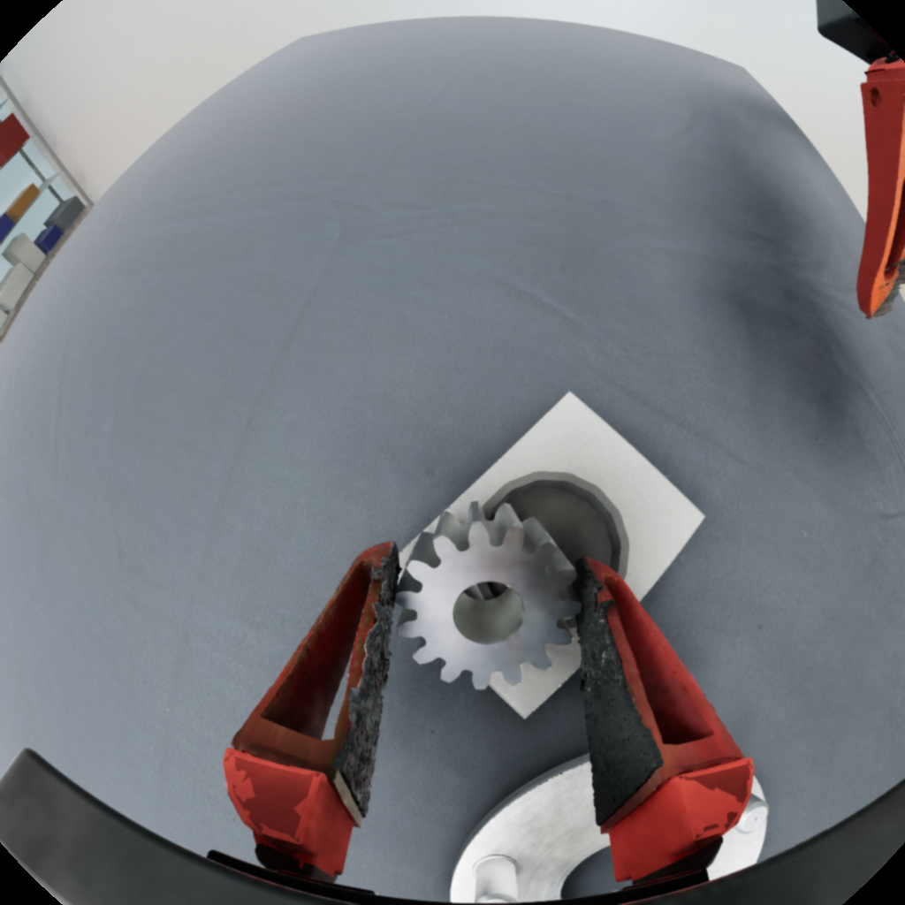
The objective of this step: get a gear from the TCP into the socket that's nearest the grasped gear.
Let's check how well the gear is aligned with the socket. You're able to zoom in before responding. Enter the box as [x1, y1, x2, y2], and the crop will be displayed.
[260, 400, 690, 830]
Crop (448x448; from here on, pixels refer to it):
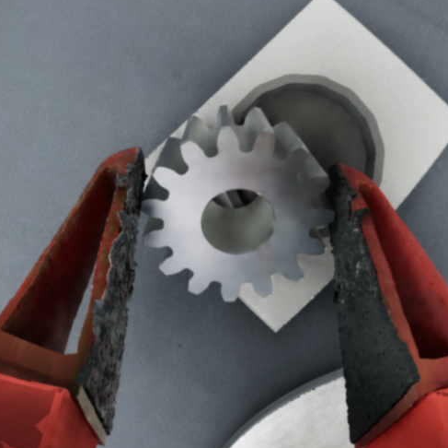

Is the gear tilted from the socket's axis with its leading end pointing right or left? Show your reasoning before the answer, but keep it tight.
Leading end at (233, 182)
20 mm back along its center line: (237, 212)
If it were straight, that would be at (233, 178)
The difference has a component of 3.7 px right
At about 4.52 px/mm, that's 3.7 / 4.52 = 0.8 mm
Its back end leans asin(0.8 / 20) = 2° that way, so its leading end points left
=> Left

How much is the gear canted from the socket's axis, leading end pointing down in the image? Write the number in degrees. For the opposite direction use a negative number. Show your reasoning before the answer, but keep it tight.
Leading end at (233, 182)
20 mm back along its center line: (237, 212)
If it were straight, that would be at (233, 178)
The difference has a component of 34.7 px down in the image
At about 4.45 px/mm, that's 34.7 / 4.45 = 7.8 mm
Its back end leans asin(7.8 / 20) = 23° that way, so its leading end points up in the image
=> -23

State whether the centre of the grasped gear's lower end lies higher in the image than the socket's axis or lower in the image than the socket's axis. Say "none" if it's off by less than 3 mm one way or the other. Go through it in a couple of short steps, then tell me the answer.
Leading end at (233, 182), socket at (303, 155)
Gap along the axis ≈ 8.1 mm
Pushed straight in, it lands at (233, 183)
Its miss has a component of 25.6 px down in the image
Scale that way ≈ 3.45 px/mm
Offset = 25.6 / 3.45 = 7.4 mm
=> Lower
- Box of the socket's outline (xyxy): [228, 83, 375, 232]
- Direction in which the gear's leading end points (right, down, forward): [0.03, -0.05, 1.00]
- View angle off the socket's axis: 11 degrees
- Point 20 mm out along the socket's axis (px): (315, 146)
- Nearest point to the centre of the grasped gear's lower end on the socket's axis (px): (308, 152)
